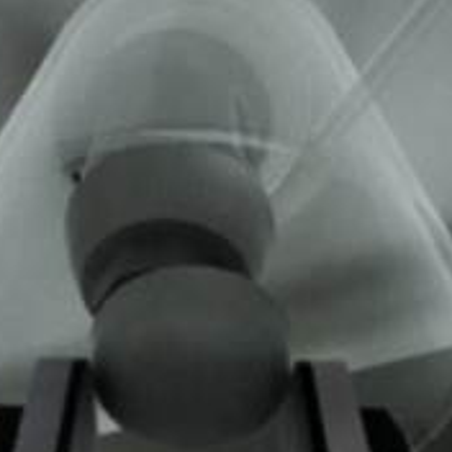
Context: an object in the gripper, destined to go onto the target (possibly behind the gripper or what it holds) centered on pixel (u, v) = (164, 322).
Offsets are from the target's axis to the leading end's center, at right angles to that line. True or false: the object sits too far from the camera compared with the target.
False

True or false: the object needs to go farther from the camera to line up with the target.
True

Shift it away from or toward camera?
Away

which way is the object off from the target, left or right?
right
